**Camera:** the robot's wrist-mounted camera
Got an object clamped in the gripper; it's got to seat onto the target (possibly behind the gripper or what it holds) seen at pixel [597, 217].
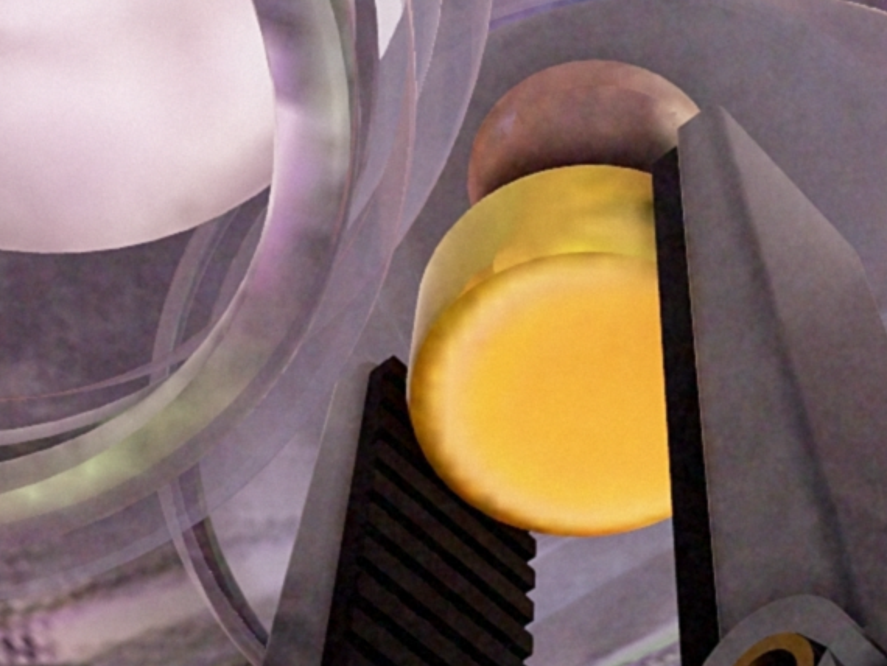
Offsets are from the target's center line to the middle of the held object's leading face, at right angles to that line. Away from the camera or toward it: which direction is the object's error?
Away from the camera.
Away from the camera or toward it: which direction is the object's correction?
Toward the camera.
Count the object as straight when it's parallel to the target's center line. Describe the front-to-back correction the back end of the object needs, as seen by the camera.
Leaning toward the camera
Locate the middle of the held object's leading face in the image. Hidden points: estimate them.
[585, 310]
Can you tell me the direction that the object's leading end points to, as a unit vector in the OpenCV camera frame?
[-0.02, -0.58, 0.82]
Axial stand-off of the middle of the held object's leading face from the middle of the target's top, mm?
5.6 mm
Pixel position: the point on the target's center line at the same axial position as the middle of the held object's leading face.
[600, 244]
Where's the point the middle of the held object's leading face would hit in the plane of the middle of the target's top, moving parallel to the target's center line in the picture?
[582, 282]
